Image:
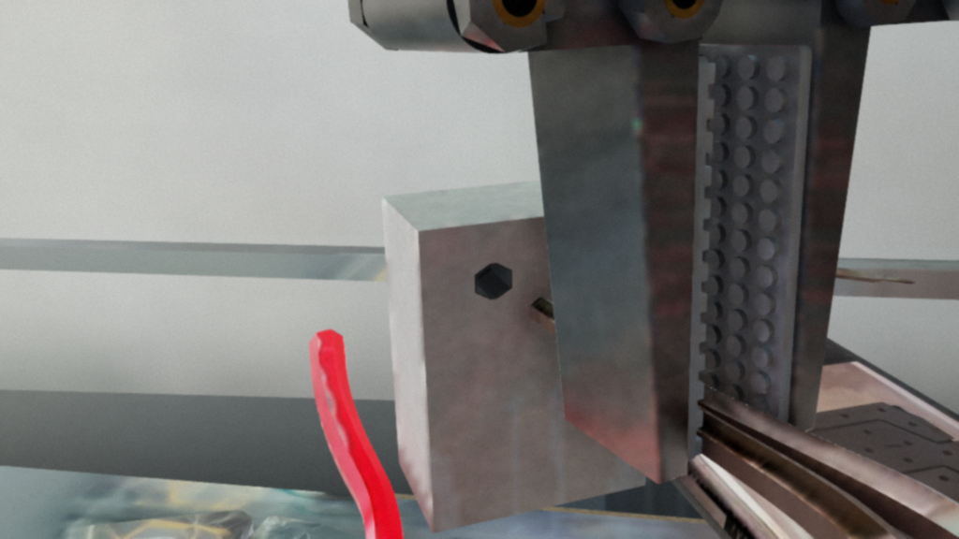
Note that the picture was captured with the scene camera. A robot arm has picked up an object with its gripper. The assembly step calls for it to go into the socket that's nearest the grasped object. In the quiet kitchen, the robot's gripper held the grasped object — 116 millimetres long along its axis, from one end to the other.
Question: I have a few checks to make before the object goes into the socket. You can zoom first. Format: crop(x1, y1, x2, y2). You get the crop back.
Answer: crop(420, 210, 630, 420)
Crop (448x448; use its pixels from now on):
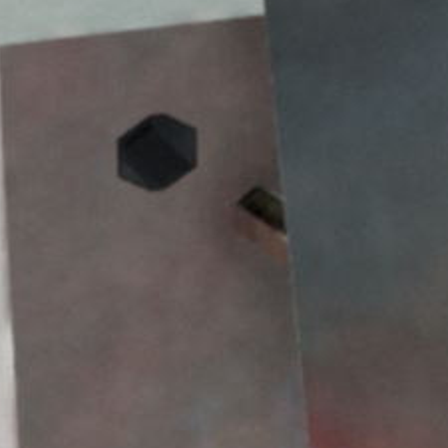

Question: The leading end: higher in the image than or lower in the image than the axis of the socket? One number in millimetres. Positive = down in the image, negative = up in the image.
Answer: 6.3

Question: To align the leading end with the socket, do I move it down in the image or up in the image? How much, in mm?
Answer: 6.3 mm up

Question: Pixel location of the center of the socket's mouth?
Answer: (157, 152)

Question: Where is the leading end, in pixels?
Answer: (257, 212)

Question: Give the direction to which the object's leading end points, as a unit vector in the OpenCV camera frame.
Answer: [-0.43, -0.28, 0.86]

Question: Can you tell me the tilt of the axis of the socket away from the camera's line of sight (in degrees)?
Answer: 26.7

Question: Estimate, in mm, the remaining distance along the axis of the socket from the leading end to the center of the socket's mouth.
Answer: 1.5 mm

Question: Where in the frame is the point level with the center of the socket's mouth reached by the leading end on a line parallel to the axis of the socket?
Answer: (251, 207)
